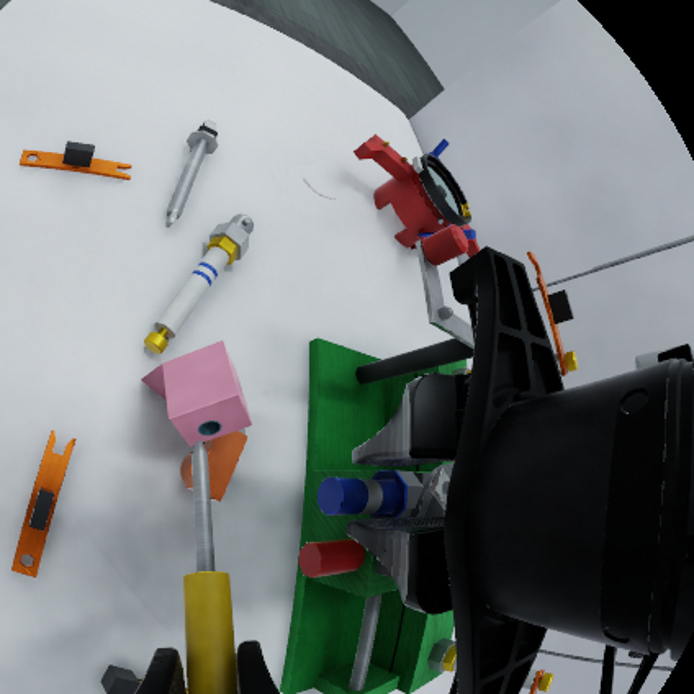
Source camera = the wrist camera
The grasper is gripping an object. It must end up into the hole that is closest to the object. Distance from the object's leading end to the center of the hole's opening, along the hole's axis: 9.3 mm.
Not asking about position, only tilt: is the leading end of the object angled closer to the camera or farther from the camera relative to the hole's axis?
Closer
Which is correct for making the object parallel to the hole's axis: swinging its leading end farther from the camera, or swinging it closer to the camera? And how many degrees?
Farther, 3 deg
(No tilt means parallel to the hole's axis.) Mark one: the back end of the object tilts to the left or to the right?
left
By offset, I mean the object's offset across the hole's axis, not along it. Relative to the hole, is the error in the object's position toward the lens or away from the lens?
Toward the lens
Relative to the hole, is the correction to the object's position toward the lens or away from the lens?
Away from the lens
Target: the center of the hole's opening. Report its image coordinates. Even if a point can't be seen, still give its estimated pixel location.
(209, 428)
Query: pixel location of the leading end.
(198, 441)
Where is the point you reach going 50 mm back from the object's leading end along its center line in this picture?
(206, 572)
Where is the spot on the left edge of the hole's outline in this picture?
(199, 430)
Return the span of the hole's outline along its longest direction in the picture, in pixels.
21 px
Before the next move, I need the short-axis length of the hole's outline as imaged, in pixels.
12 px
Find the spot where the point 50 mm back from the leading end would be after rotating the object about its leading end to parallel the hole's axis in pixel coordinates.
(221, 568)
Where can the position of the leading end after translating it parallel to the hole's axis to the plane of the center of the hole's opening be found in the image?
(195, 422)
